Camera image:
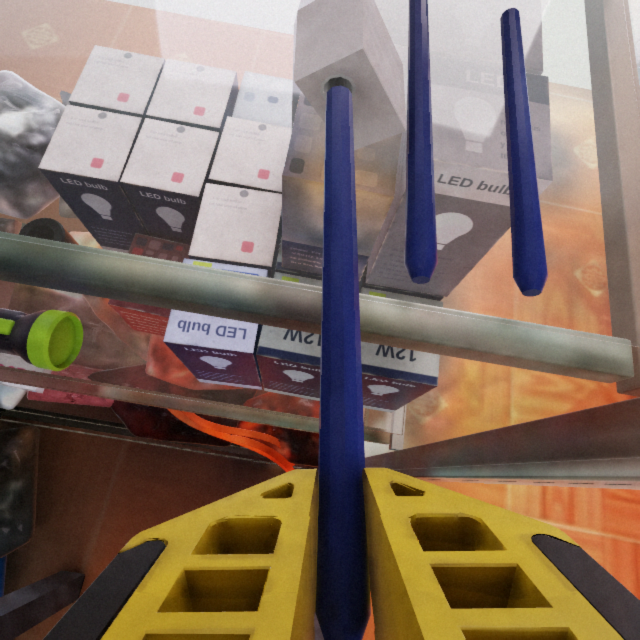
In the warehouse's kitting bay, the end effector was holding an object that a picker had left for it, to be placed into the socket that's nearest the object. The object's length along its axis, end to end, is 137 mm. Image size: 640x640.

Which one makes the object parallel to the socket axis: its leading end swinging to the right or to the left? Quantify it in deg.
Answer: 1 degree right
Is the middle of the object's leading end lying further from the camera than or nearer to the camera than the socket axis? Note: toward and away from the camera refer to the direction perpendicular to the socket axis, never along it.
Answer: nearer
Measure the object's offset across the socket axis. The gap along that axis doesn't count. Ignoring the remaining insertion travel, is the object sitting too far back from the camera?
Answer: No.
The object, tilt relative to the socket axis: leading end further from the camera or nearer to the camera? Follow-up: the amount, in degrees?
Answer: 1 degree further
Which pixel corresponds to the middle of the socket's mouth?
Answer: (338, 89)
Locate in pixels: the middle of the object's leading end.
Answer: (338, 96)
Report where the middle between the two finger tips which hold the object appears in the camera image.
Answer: (340, 489)
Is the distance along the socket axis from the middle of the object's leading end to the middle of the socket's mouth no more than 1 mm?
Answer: no
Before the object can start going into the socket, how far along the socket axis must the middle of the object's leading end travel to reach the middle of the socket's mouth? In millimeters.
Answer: 9.5 mm
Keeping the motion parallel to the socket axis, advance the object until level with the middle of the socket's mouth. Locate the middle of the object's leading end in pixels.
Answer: (339, 72)
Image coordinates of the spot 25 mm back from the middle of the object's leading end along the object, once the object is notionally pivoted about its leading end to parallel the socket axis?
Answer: (338, 165)
